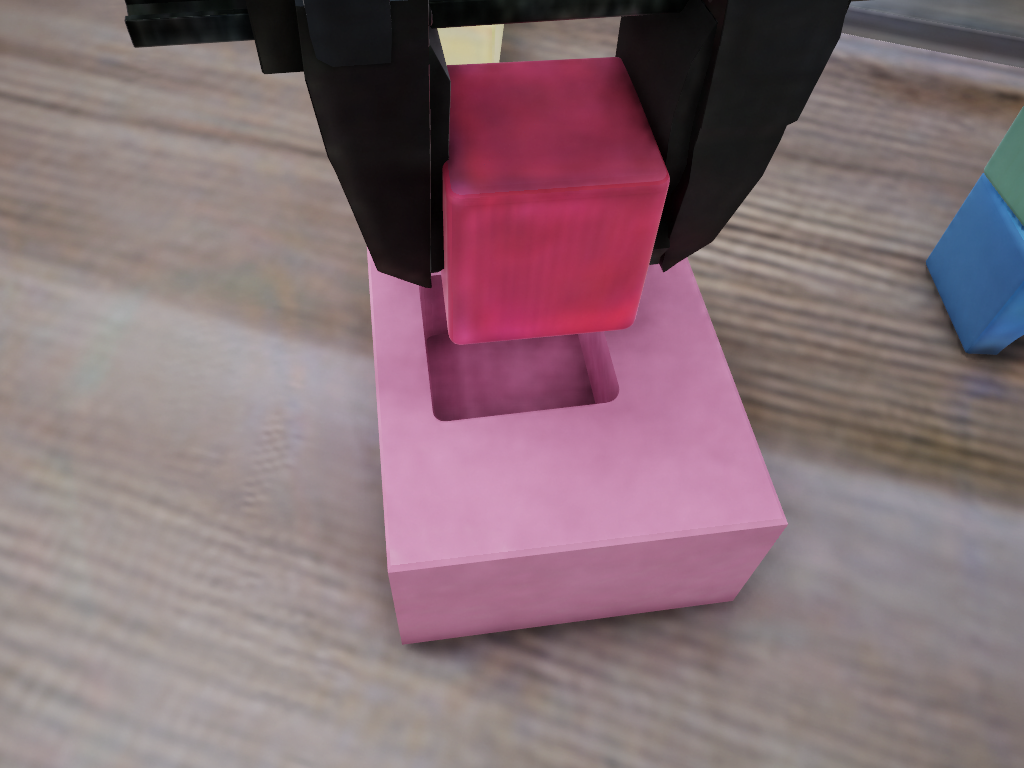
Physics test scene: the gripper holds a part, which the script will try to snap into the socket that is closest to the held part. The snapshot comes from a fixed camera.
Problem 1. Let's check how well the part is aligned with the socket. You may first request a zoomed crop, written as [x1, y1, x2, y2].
[270, 60, 720, 510]
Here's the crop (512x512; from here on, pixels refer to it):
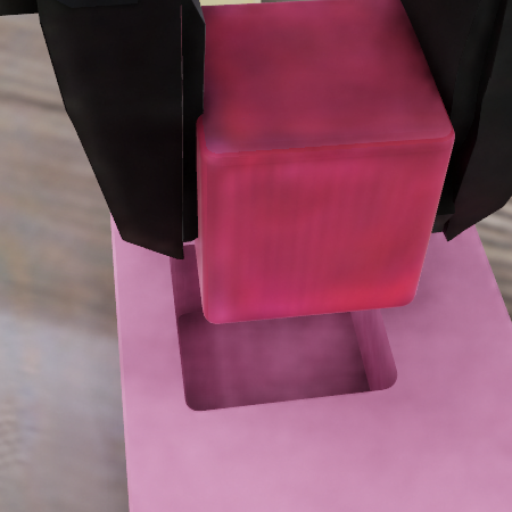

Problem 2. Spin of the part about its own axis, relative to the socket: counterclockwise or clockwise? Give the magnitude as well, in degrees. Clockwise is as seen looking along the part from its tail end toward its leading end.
Clockwise, 1°

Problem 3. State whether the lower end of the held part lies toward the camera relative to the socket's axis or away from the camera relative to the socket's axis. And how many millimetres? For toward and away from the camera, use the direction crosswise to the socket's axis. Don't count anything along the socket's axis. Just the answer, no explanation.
Away, 3 mm

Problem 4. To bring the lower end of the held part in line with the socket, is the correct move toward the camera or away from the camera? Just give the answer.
Toward

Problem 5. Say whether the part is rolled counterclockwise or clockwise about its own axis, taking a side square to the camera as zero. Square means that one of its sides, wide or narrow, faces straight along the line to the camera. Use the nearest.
Counterclockwise

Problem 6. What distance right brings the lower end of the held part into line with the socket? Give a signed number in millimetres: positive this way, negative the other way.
-2
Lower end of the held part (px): [296, 240]
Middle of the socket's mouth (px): [279, 313]
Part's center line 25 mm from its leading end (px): [308, 97]
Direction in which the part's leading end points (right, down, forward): [-0.04, 0.60, 0.80]
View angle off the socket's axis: 39°
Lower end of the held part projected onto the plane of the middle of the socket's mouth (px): [290, 300]
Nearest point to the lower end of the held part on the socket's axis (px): [283, 254]
